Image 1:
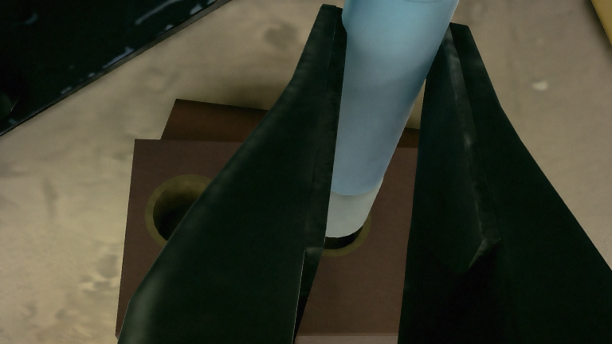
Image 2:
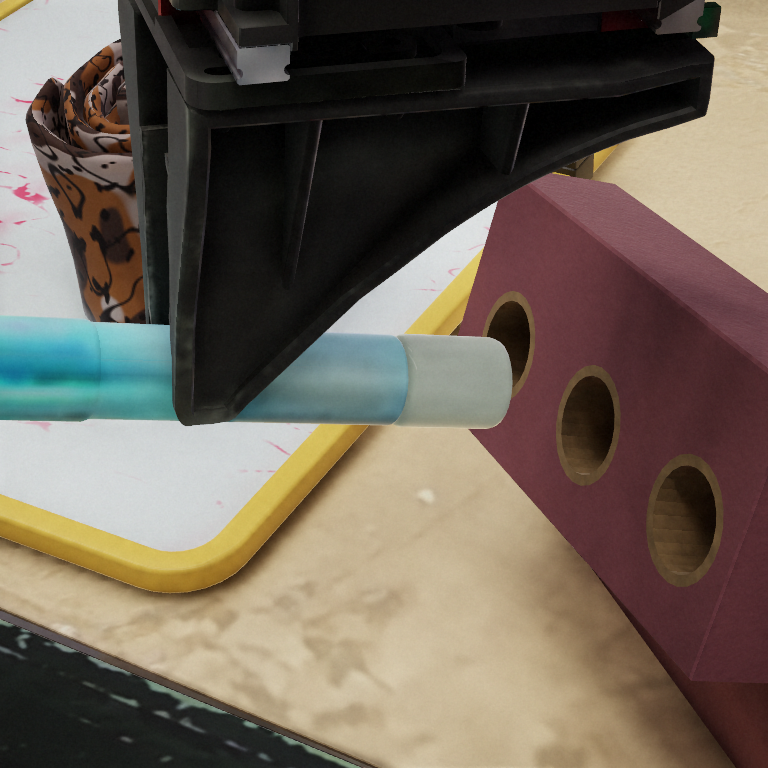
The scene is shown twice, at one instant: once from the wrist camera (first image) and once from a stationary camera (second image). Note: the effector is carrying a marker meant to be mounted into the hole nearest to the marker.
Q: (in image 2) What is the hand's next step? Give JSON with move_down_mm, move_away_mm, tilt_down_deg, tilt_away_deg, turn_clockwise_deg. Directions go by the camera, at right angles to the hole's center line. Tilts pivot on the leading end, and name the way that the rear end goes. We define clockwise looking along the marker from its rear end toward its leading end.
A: {"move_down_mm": 7.4, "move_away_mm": 7.0, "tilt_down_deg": -4, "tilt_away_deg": -2, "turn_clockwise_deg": 0}
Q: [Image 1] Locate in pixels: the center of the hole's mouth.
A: (329, 216)
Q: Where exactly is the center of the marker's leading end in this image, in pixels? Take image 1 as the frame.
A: (332, 208)
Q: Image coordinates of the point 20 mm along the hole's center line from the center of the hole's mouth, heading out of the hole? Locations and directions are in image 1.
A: (338, 191)
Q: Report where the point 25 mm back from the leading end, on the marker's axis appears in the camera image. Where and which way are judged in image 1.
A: (346, 163)
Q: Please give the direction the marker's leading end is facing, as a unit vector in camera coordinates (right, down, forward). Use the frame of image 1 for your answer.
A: [-0.12, 0.51, 0.85]
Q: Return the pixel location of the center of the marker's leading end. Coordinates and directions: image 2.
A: (495, 383)
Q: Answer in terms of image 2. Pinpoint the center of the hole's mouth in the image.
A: (587, 425)
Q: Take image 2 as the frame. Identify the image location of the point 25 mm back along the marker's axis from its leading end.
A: (392, 380)
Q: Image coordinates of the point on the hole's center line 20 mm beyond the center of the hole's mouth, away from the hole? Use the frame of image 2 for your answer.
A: (513, 417)
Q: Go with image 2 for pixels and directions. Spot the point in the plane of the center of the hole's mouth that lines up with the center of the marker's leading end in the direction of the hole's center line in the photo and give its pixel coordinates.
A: (606, 395)
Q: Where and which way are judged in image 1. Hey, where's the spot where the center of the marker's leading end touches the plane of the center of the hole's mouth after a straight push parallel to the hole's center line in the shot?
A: (319, 242)
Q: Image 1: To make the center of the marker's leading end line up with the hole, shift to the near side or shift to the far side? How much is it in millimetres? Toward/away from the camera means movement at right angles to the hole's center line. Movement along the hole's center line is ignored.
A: Far side, 10.2 mm
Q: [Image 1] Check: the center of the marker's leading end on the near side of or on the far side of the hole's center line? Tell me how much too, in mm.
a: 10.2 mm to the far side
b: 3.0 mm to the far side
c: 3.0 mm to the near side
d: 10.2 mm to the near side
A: d
